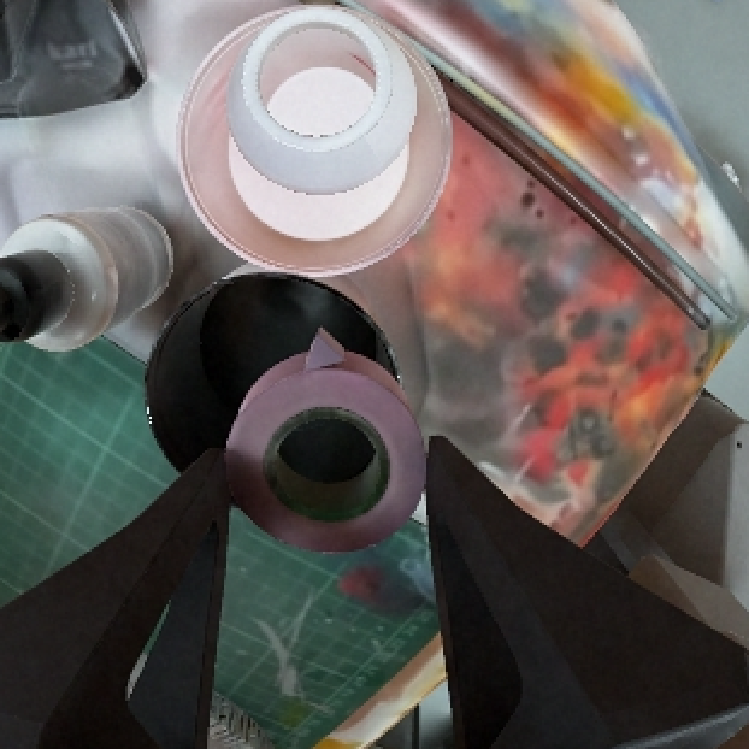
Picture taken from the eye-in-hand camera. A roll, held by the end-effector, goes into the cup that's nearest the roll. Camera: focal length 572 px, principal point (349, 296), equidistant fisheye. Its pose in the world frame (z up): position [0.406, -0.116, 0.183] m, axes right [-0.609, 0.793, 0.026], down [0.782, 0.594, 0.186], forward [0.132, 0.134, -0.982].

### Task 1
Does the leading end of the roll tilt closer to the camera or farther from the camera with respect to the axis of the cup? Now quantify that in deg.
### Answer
Farther, 6°

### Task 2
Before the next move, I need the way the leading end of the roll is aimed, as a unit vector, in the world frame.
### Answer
[0.08, 0.06, -0.99]

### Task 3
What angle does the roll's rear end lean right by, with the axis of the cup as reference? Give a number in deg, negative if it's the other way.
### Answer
-1

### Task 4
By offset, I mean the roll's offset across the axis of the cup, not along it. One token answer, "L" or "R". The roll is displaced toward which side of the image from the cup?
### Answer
R

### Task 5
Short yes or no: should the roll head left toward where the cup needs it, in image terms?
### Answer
Yes

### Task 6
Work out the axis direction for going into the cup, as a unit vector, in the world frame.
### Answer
[0.00, 0.00, -1.00]

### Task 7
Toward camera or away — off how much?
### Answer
2.9 mm away from the camera.

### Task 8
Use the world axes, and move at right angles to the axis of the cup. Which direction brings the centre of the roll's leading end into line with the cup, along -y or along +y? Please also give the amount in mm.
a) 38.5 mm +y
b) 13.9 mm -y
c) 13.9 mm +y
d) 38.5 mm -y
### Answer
b

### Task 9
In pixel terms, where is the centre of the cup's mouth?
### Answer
(270, 404)

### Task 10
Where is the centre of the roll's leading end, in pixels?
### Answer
(326, 437)

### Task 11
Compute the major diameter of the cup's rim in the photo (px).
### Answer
253 px

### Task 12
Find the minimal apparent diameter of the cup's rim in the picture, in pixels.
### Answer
233 px

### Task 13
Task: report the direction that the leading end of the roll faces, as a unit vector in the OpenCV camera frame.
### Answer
[-0.03, -0.09, 1.00]

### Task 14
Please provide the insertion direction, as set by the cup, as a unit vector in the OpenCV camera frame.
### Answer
[-0.03, -0.19, 0.98]

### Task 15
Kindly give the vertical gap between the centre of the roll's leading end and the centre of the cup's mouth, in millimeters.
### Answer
7.5 mm

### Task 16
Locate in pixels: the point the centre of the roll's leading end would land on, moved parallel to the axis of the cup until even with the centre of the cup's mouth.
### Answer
(326, 424)

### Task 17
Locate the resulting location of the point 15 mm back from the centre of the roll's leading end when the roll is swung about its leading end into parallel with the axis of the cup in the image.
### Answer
(325, 466)
